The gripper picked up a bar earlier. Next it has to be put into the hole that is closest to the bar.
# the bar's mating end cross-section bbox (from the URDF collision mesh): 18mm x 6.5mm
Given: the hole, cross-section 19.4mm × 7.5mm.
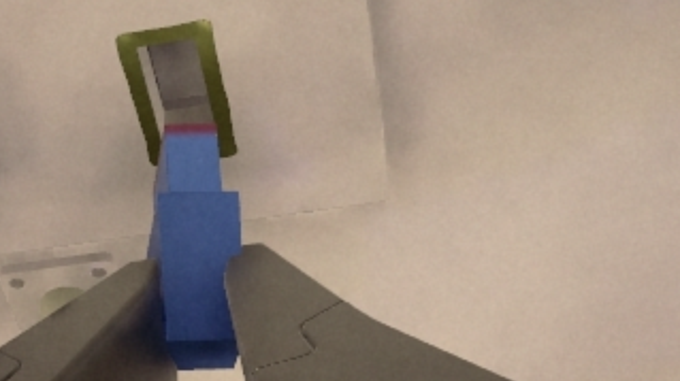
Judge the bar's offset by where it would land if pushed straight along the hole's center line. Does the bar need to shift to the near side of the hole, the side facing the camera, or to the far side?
near

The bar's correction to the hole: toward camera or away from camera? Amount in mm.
Toward camera, 5.8 mm.

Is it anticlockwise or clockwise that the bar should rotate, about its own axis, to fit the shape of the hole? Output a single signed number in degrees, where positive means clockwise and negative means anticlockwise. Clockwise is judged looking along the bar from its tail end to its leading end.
-15

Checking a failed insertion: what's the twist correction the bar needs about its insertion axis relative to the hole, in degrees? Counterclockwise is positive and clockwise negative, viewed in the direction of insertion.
15°

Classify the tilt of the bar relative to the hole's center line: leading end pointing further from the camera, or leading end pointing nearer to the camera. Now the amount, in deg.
Nearer, 16 degrees

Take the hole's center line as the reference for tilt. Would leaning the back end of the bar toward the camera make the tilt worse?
No

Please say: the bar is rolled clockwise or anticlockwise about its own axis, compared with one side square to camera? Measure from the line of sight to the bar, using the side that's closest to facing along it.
Clockwise

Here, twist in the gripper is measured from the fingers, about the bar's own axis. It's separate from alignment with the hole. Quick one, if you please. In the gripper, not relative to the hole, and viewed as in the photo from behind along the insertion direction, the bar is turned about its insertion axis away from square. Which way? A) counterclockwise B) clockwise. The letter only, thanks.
B
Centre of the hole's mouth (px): [179, 99]
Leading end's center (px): [182, 159]
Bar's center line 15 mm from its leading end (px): [192, 268]
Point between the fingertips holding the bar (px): [211, 276]
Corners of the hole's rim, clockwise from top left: [134, 47], [195, 37], [220, 148], [164, 156]
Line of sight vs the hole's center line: 43 degrees
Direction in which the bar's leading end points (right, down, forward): [-0.07, -0.86, 0.51]
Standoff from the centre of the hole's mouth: 5.0 mm
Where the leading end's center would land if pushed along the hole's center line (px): [181, 132]
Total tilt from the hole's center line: 16 degrees
